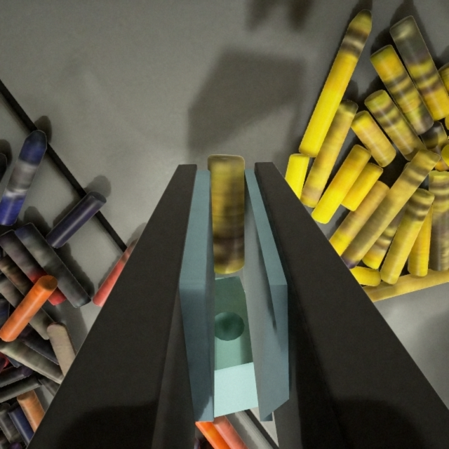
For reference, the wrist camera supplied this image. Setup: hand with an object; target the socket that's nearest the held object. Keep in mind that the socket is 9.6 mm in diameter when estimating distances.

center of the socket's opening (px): [227, 325]
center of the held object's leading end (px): [228, 270]
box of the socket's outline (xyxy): [210, 311, 244, 341]
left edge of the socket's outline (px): [210, 325]
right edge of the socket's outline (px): [244, 325]
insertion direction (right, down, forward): [0.01, 0.79, 0.61]
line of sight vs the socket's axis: 34.6 degrees
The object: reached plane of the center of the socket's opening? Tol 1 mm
no
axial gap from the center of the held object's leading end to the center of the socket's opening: 22.6 mm
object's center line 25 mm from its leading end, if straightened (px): [228, 179]
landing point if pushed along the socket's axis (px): [228, 326]
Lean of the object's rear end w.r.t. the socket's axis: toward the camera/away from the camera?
away
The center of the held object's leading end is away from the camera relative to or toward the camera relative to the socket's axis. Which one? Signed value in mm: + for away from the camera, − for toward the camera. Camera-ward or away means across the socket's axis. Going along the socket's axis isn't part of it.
-0.2
